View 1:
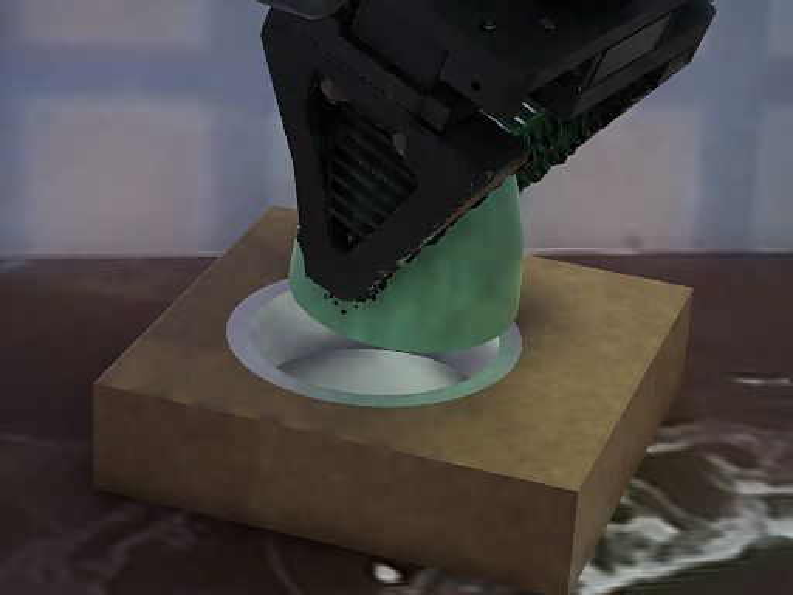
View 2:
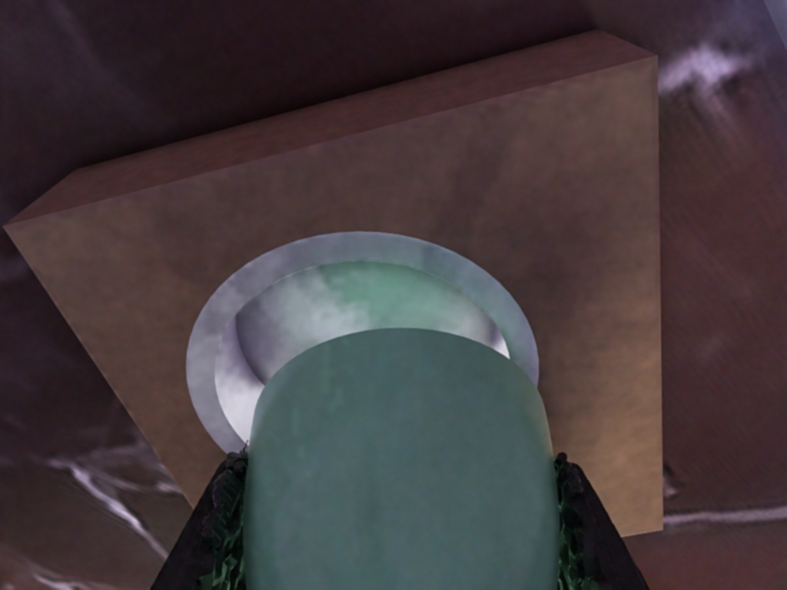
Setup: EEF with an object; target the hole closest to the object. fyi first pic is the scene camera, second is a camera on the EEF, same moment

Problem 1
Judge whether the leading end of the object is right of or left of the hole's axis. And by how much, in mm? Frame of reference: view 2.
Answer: Right, 7.6 mm
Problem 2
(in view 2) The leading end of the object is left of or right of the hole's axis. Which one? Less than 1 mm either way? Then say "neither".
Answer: Right
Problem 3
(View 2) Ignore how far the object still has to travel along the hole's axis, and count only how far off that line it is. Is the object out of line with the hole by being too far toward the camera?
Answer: No
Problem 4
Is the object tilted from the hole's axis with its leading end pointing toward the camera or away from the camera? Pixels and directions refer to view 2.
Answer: Toward
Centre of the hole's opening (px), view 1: [374, 334]
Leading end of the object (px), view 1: [403, 290]
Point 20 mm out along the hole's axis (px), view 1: [378, 265]
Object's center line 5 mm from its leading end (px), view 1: [405, 273]
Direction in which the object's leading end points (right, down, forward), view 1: [-0.13, 0.85, 0.51]
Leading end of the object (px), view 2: [399, 436]
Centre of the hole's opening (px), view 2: [364, 389]
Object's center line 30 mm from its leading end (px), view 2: [401, 578]
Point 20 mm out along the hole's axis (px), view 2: [361, 458]
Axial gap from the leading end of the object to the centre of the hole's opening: 11.1 mm
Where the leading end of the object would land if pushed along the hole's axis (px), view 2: [398, 400]
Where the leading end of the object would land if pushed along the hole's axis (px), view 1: [401, 327]
